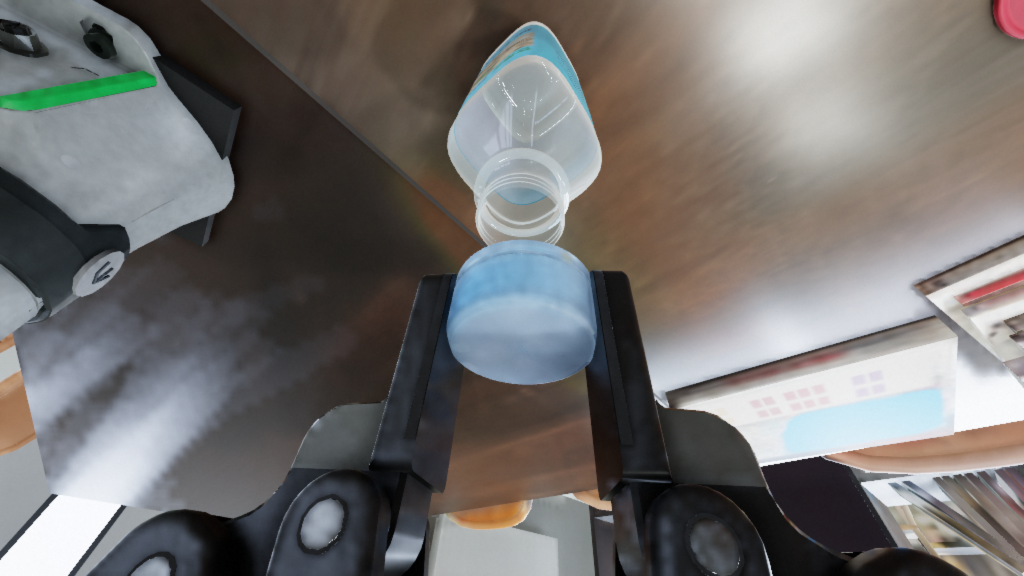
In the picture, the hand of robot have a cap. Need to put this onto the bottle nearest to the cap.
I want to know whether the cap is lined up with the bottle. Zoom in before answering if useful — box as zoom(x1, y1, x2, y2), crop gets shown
zoom(410, 80, 750, 420)
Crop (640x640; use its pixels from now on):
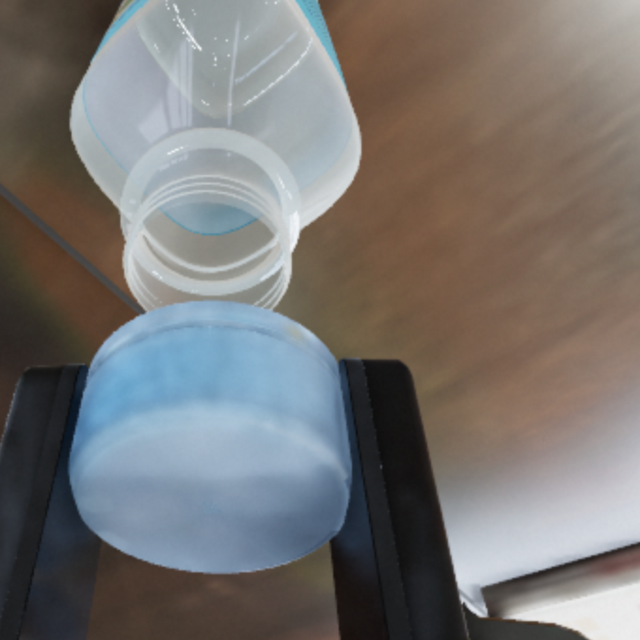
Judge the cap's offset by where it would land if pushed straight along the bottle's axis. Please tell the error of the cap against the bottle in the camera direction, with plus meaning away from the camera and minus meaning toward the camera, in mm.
-2.6 mm
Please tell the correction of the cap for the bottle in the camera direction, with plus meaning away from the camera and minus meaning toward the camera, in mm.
+2.6 mm
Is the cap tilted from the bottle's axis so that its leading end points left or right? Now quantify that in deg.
right, 0.2 degrees
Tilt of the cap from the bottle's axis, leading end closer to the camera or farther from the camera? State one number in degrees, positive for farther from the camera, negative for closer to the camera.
-1.0
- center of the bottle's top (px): (206,273)
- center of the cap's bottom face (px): (214,399)
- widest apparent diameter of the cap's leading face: 257 px
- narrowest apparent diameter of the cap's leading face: 176 px
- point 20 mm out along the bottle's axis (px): (200,357)
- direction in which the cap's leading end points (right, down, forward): [0.06, -0.72, 0.69]
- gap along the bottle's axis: 30.3 mm
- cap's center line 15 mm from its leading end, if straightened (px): (209,502)
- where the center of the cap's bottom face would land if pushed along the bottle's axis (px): (220,259)
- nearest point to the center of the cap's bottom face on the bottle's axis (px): (196,412)
